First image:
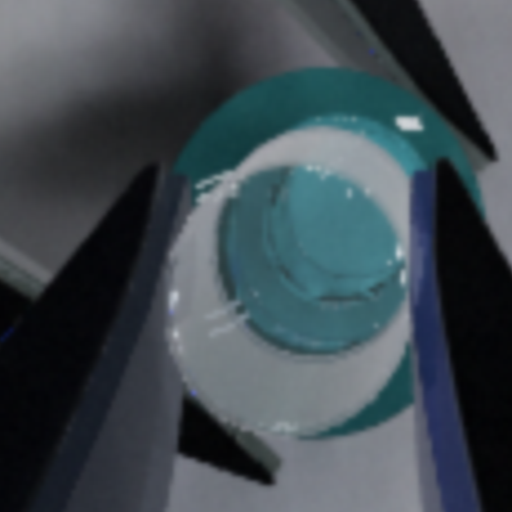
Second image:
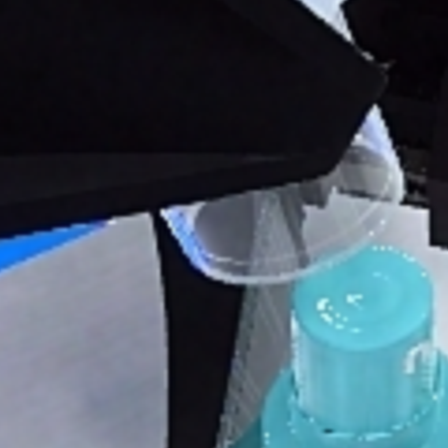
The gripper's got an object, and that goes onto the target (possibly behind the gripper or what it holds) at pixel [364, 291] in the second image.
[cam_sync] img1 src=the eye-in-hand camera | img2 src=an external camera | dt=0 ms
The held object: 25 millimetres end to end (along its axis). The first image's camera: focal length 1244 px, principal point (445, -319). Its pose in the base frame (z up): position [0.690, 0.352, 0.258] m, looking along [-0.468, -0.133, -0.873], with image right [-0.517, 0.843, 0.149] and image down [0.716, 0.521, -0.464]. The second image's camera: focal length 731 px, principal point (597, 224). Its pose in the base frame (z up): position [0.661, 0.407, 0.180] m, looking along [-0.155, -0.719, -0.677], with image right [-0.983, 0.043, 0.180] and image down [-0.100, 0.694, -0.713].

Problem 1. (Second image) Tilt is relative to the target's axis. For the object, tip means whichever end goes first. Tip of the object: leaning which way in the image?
Right
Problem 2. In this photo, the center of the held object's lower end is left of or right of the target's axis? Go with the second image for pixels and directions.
Left
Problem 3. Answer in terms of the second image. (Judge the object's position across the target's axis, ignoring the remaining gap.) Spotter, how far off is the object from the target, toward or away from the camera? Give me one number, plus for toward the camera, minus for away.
-2.9 mm
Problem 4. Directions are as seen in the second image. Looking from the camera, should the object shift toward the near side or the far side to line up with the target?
Near side
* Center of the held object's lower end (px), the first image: (318, 242)
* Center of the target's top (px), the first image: (356, 202)
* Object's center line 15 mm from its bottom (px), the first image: (301, 271)
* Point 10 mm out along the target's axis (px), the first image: (364, 192)
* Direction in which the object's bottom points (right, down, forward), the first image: [-0.01, 0.27, 0.96]
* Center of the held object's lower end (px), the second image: (297, 204)
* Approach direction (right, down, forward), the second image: [-0.18, 0.71, 0.68]
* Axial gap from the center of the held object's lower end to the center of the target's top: 10.4 mm
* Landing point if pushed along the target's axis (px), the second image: (306, 276)
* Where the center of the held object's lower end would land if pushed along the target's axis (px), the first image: (312, 250)
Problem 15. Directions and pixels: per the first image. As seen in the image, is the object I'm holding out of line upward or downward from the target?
downward
